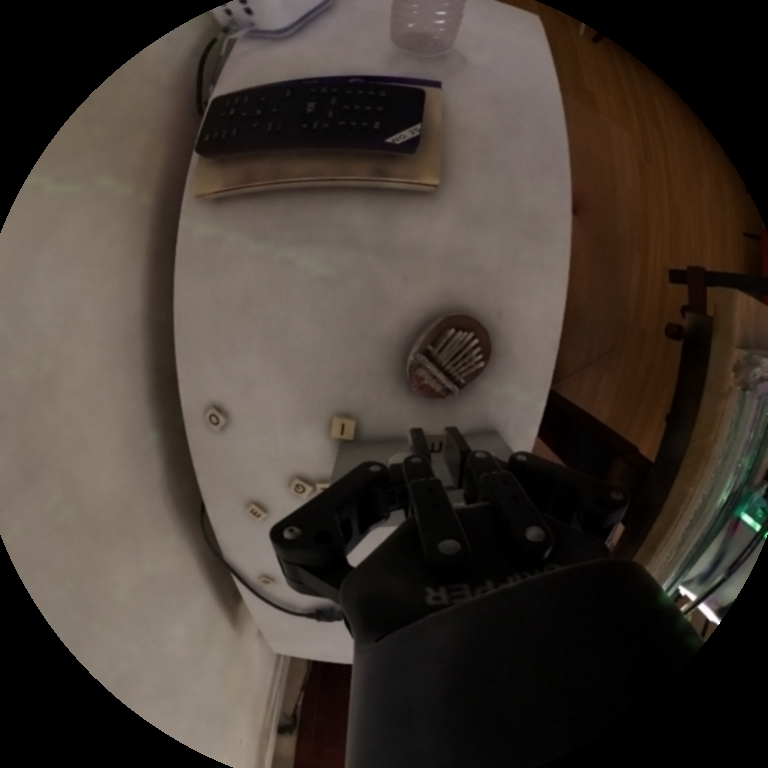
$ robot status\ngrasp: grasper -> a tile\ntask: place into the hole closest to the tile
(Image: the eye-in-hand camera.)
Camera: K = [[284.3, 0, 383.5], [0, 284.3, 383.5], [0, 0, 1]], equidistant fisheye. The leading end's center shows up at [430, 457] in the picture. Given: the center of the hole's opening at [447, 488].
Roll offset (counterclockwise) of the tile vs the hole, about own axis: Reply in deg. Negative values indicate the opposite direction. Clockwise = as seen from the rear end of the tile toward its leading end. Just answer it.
0
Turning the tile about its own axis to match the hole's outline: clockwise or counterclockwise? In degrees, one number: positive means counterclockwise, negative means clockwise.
0
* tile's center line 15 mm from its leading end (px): [432, 438]
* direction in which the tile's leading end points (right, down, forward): [0.02, 0.90, 0.44]
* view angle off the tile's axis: 49°
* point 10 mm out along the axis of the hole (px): [448, 476]
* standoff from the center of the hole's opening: 24.5 mm
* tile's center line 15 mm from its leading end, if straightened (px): [430, 436]
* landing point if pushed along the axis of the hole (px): [430, 488]
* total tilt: 9°
